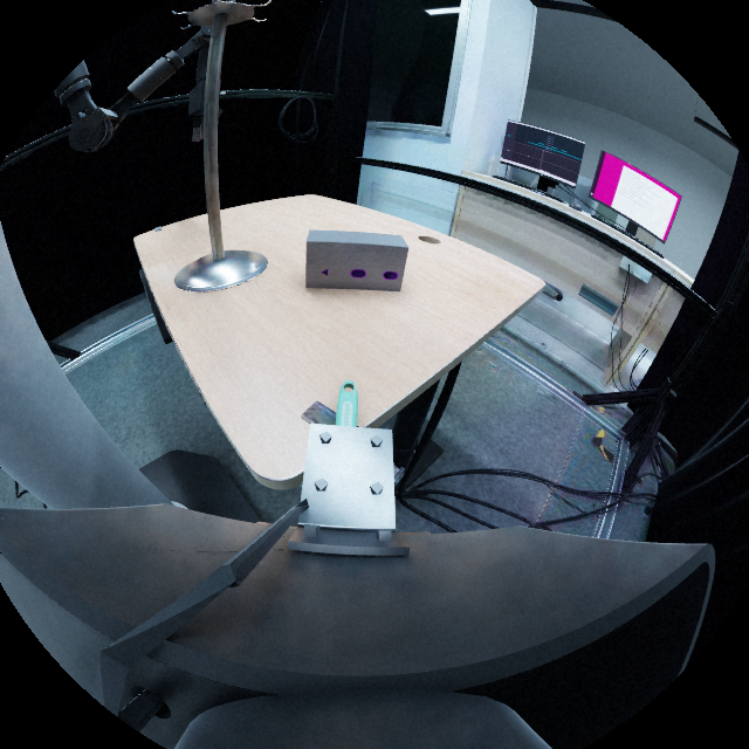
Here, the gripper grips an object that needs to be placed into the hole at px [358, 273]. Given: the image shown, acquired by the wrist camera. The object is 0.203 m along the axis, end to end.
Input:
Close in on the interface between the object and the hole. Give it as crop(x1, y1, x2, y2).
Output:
crop(240, 260, 450, 470)
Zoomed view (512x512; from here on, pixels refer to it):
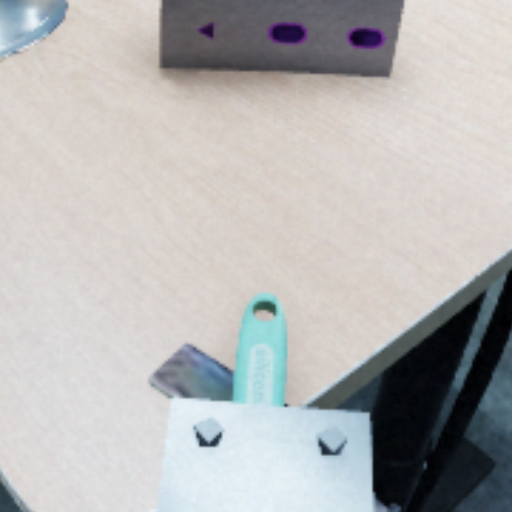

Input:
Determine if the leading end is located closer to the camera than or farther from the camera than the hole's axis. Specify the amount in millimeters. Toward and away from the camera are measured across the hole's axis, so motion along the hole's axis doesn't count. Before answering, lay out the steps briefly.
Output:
Leading end at [266, 294], hole at [288, 33]
Gap along the axis ≈ 179.4 mm
Pushed straight in, it lands at [249, 41]
Its miss has a component of 3.6 px farther from the camera
Scale that way ≈ 1.76 px/mm
Offset = 3.6 / 1.76 = 2.0 mm
So: farther, 2.0 mm

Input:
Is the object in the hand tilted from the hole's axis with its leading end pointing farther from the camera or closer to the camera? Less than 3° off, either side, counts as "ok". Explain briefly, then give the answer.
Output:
If it were straight, the object would be seen about 46° from end-on
It's seen about 54° from end-on
Its rear end leans 54 - 46 = 8° farther from the camera, so its leading end points closer to the camera
So: closer

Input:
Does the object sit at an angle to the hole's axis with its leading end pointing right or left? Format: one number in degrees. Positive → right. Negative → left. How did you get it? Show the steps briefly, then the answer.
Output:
Leading end at [266, 294]
30 mm back along its center line: [260, 379]
If it were straight, that would be at [272, 370]
The difference has a component of 13.5 px left
At about 3.53 px/mm, that's 13.5 / 3.53 = 3.8 mm
Its rear end leans asin(3.8 / 30) = 7° that way, so its leading end points right
So: 7
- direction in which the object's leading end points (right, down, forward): [0.01, -0.79, 0.61]
